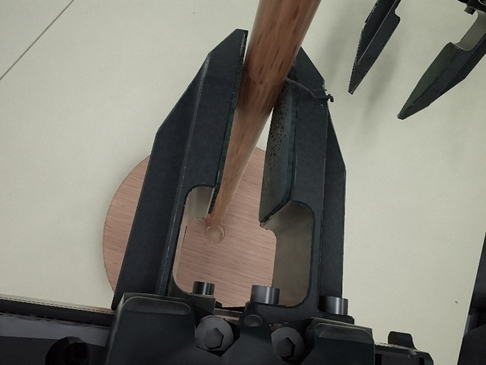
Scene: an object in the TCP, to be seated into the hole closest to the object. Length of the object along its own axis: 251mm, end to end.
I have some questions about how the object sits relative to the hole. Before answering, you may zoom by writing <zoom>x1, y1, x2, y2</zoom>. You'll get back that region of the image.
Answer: <zoom>180, 150, 280, 250</zoom>
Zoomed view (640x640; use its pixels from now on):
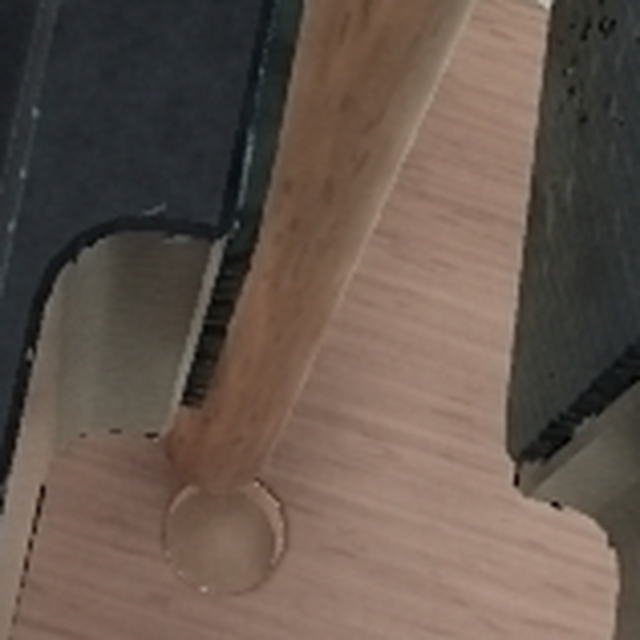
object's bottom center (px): (217, 439)
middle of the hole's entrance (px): (225, 531)
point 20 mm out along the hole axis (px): (239, 502)
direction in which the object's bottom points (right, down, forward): [-0.17, 0.36, 0.92]
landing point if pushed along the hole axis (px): (216, 441)
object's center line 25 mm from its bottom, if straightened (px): (234, 390)

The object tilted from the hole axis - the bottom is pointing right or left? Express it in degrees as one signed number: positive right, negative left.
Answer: -1

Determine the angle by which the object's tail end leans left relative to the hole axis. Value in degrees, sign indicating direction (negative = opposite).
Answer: -1

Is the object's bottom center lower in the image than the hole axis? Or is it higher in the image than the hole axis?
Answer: higher

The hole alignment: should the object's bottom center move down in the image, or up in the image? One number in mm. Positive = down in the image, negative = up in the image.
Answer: 9.6

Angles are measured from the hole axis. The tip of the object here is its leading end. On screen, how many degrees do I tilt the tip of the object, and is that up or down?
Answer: 4°, up

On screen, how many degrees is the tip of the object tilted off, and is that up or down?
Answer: 4°, down
